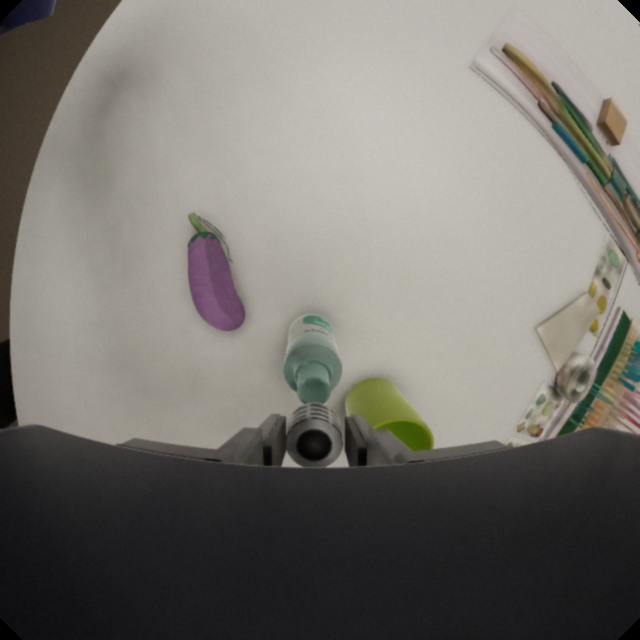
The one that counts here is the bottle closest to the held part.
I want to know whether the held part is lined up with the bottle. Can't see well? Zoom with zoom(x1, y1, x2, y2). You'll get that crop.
zoom(240, 340, 400, 500)
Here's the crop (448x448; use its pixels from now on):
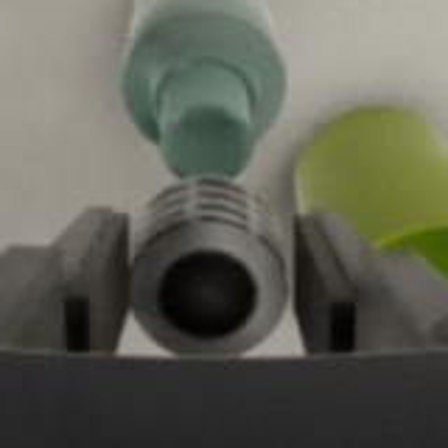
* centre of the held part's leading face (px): [207, 244]
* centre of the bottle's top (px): [206, 146]
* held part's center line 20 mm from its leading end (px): [207, 287]
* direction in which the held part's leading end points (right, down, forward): [-0.02, 0.00, 1.00]
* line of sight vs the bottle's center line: 28.6°
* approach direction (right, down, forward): [-0.04, -0.26, 0.97]
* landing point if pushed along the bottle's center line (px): [204, 165]

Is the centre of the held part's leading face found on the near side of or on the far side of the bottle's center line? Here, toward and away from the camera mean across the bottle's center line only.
far side

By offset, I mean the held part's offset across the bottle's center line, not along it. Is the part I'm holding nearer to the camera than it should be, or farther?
It's farther than it should be.

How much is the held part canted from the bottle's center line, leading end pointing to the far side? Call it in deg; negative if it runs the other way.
14.8

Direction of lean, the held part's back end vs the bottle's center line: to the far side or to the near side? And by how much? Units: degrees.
near side, 14.8°

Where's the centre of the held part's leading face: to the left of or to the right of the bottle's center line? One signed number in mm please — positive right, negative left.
-0.6
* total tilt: 14.8°
